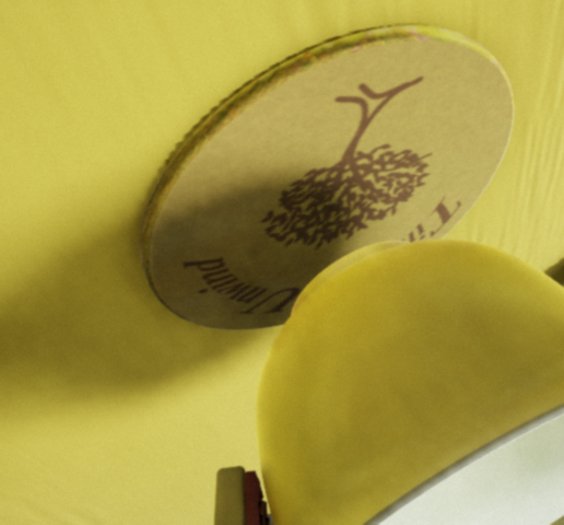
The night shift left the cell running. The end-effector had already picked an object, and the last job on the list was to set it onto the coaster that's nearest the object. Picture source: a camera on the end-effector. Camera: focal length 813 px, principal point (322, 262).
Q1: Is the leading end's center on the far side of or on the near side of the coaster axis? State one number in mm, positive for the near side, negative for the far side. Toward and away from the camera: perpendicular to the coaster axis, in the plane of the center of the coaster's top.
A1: 5
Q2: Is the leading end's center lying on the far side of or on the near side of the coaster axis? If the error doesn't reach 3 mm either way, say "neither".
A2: Near side
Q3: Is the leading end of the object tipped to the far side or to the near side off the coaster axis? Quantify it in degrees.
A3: 1° to the far side
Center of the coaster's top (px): (341, 206)
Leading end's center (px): (358, 291)
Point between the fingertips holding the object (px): (281, 493)
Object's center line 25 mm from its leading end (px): (414, 383)
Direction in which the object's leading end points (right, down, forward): [-0.44, -0.74, 0.51]
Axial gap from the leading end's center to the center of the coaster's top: 24 mm
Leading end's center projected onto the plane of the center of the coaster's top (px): (310, 212)
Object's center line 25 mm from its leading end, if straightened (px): (414, 384)
